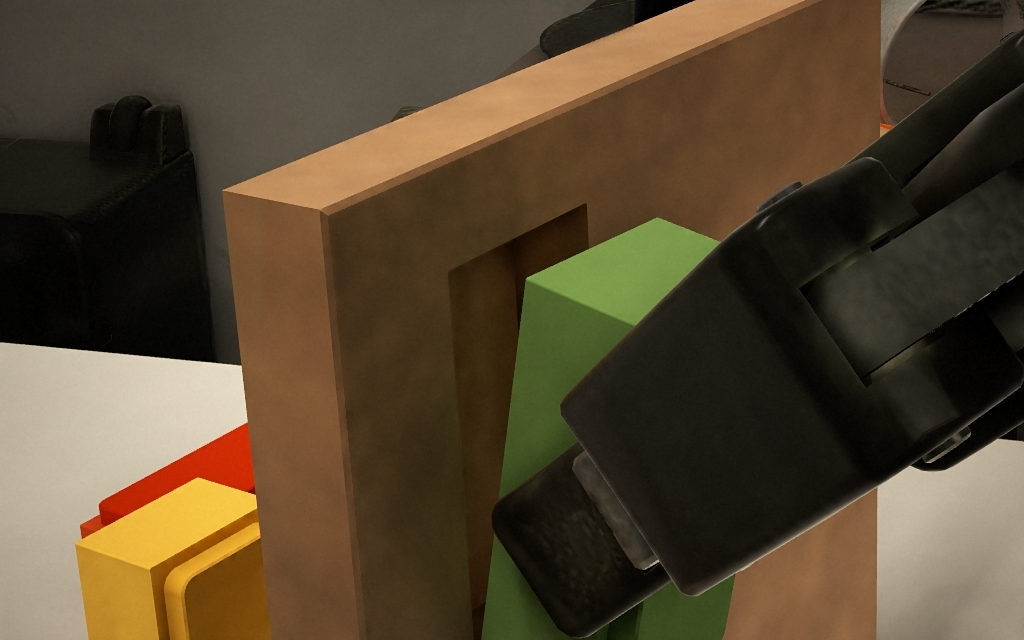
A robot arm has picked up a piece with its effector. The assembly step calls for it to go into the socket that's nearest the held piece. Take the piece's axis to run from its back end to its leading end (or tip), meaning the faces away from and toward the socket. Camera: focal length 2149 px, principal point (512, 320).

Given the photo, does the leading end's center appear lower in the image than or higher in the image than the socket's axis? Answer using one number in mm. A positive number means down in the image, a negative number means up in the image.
-0.9
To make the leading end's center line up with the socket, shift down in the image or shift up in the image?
Down
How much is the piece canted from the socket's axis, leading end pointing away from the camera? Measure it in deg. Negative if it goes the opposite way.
-4.7
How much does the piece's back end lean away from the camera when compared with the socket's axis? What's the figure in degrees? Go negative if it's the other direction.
4.7
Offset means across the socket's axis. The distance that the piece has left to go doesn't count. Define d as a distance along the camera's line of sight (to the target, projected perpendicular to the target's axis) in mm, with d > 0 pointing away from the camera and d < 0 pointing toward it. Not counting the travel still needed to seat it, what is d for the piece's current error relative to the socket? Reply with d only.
-3.1
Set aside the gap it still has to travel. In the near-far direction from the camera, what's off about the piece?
It's too near the camera.
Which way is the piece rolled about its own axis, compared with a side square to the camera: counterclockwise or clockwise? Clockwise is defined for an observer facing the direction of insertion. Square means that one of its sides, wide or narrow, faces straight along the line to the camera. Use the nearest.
Counterclockwise
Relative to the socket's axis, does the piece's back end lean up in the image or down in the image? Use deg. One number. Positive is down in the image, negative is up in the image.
9.2
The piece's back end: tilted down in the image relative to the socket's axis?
Yes
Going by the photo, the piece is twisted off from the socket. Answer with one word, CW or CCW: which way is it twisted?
CW
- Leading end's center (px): (566, 446)
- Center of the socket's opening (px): (532, 443)
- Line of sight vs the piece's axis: 62.2°
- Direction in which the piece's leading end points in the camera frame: [-0.79, -0.35, 0.51]
